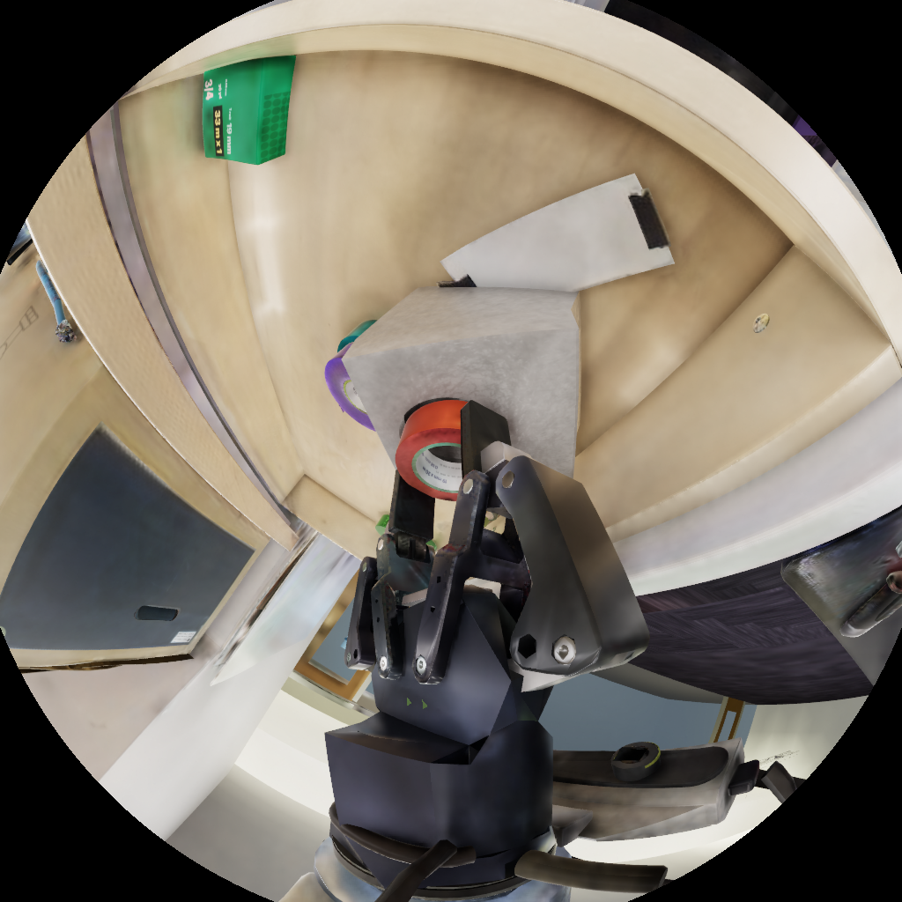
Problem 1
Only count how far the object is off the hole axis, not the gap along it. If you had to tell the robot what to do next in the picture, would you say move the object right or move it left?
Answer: I'd say move it left.
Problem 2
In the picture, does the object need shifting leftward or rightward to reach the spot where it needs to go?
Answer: It needs shifting leftward.
